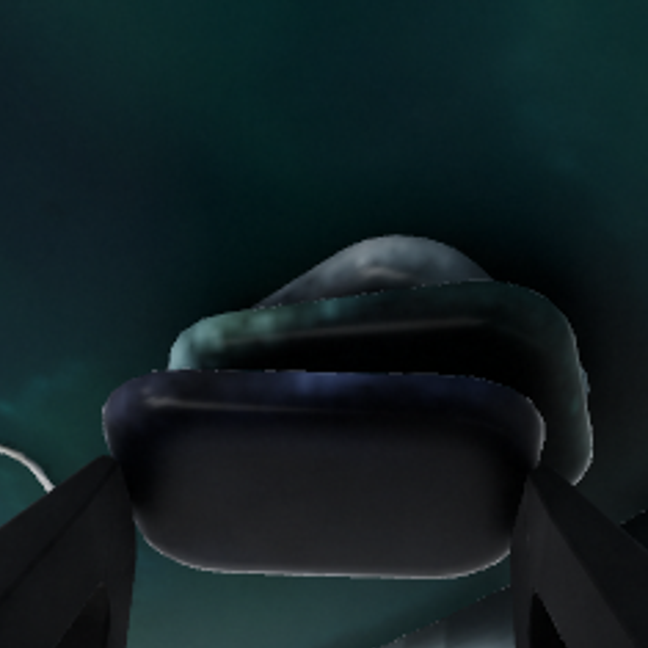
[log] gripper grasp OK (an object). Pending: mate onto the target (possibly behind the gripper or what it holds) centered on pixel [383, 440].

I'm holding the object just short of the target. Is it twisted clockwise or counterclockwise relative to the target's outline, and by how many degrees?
Clockwise, 15 degrees.

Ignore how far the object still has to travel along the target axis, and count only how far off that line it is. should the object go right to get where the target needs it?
yes

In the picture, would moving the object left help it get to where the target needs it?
No

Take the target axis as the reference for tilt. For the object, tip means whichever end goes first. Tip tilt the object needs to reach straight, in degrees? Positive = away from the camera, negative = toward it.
+3°

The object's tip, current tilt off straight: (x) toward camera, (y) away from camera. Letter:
x

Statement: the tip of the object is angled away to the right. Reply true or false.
false
